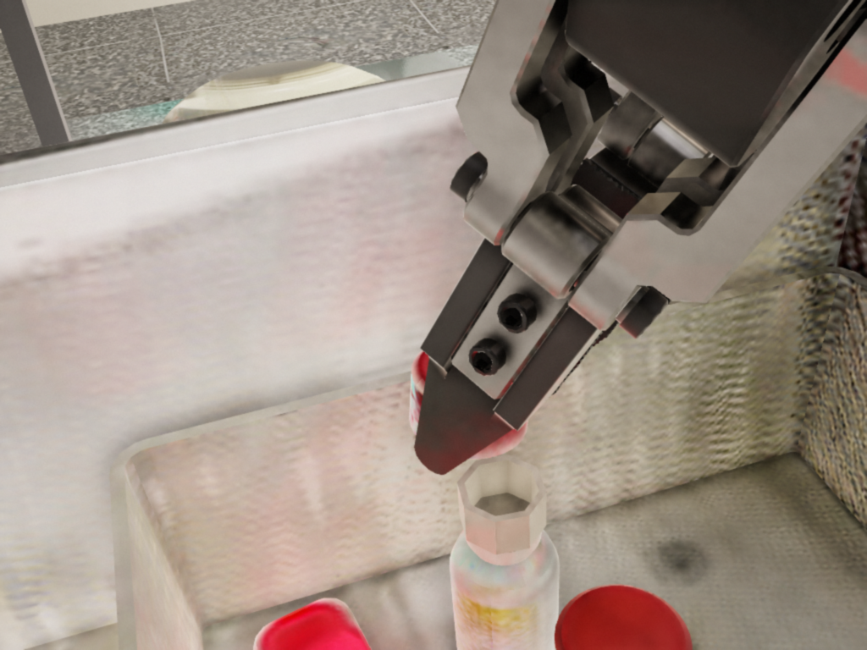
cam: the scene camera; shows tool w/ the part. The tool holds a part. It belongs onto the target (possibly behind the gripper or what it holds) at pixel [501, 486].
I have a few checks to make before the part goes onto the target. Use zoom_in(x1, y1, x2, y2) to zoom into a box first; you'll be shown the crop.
zoom_in(340, 350, 580, 590)
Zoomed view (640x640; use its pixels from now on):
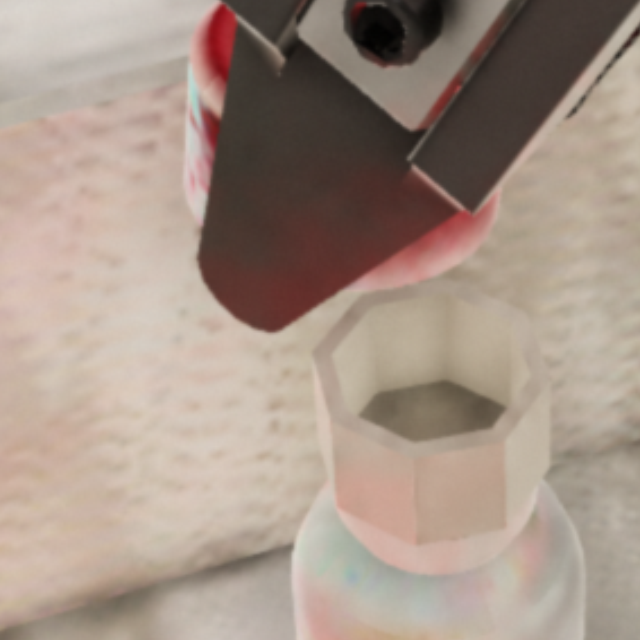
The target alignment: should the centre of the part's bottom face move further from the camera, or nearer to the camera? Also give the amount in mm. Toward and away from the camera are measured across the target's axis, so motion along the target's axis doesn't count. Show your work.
Bottom at (340, 190), target at (431, 364)
Gap along the axis ≈ 14.1 mm
Pushed straight on, it lands at (349, 324)
Its miss has a component of 43.3 px further from the camera
Scale that way ≈ 9.94 px/mm
Offset = 43.3 / 9.94 = 4.4 mm
Final answer: nearer, 4.4 mm
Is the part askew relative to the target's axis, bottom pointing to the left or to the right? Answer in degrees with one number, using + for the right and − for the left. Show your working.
Bottom at (340, 190)
10 mm back along its center line: (351, 80)
If it were straight, that would be at (334, 87)
The difference has a component of 17.1 px to the right
At about 14.26 px/mm, that's 17.1 / 14.26 = 1.2 mm
Its upper end leans asin(1.2 / 10) = 7° that way, so its bottom points to the left
Final answer: -7
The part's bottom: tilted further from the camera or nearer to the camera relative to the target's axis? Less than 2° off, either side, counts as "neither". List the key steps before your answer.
Bottom at (340, 190)
10 mm back along its center line: (351, 80)
If it were straight, that would be at (334, 87)
The difference has a component of 7.5 px further from the camera
At about 9.48 px/mm, that's 7.5 / 9.48 = 0.8 mm
Its upper end leans asin(0.8 / 10) = 5° that way, so its bottom points nearer to the camera
Final answer: nearer
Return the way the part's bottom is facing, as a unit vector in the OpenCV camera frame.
[-0.06, 0.83, 0.55]
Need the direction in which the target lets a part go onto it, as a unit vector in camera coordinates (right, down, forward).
[0.07, 0.79, 0.62]
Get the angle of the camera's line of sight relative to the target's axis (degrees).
42°
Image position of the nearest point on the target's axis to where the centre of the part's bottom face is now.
(426, 229)
